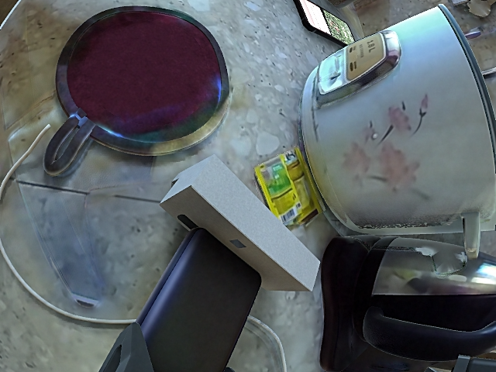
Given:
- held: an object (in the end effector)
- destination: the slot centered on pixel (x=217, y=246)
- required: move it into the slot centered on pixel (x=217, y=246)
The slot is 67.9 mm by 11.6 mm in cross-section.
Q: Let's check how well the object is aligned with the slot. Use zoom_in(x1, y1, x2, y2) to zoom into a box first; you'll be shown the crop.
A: zoom_in(70, 112, 330, 372)
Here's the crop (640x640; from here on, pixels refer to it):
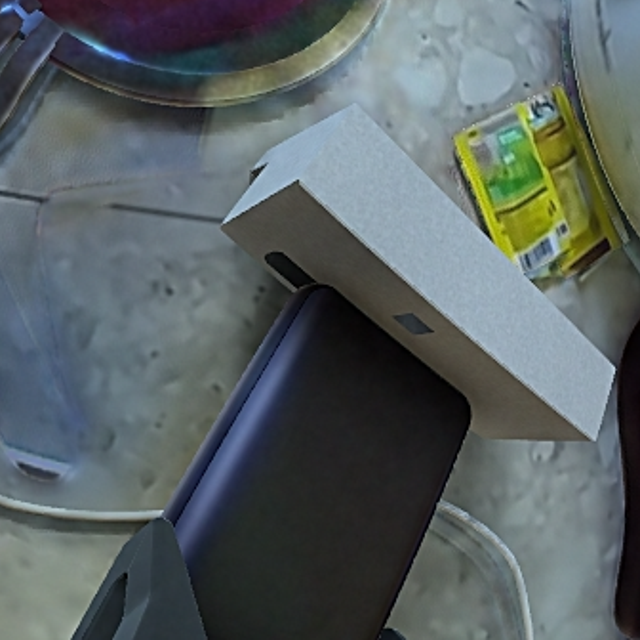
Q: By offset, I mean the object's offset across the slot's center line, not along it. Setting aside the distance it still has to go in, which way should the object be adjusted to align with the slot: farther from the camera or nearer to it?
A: Farther
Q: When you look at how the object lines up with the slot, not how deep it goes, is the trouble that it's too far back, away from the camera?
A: No
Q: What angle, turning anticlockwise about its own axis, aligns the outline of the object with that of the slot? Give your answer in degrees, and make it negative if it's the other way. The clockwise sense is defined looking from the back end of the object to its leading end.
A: +1
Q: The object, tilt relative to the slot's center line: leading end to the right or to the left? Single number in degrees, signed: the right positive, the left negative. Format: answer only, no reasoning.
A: -1
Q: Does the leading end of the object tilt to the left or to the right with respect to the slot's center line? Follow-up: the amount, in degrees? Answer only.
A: 1° left
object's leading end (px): (397, 345)
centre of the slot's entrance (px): (362, 331)
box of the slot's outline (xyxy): [259, 249, 456, 395]
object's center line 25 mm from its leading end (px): (358, 426)
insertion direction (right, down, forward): [0.38, -0.69, 0.62]
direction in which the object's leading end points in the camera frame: [0.36, -0.69, 0.63]
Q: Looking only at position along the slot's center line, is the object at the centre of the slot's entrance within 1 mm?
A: yes
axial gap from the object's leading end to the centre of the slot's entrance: 0.1 mm
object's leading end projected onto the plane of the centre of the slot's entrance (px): (397, 345)
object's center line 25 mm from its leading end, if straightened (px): (357, 425)
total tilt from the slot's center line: 1°
